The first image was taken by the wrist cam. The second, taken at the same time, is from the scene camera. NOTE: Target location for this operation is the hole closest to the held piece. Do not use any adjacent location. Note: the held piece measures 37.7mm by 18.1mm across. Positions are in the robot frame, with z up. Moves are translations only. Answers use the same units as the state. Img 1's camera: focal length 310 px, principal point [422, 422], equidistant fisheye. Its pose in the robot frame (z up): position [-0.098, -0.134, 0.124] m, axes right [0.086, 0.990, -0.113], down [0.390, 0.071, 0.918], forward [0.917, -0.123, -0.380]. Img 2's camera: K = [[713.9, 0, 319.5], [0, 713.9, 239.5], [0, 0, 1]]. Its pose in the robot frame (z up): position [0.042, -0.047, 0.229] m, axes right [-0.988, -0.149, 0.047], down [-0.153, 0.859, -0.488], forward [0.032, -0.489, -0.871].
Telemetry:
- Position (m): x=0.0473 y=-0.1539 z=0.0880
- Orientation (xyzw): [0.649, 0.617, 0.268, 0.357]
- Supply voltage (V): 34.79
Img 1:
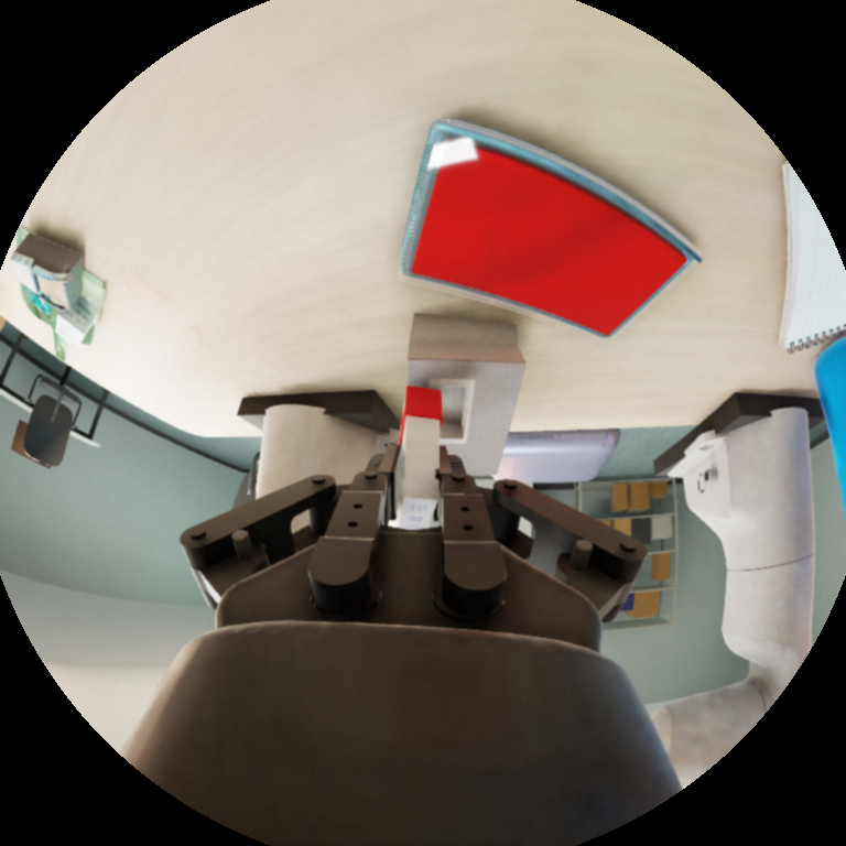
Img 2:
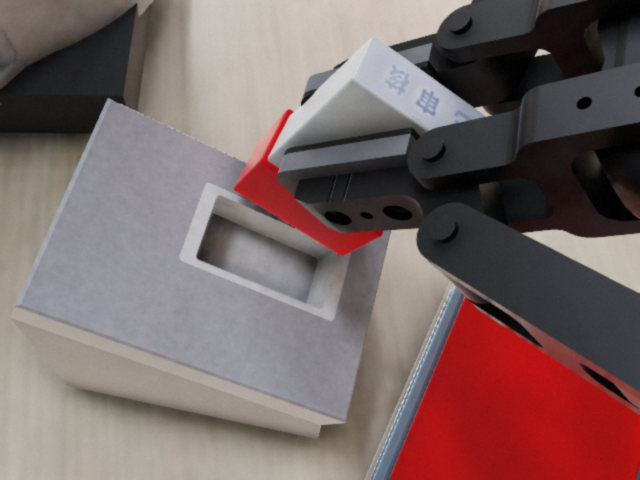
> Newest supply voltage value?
34.79 V
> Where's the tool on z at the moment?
0.0880
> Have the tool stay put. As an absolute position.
x=0.0473 y=-0.1539 z=0.0880
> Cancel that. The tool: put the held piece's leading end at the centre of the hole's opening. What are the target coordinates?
x=0.0532 y=-0.1374 z=0.0837
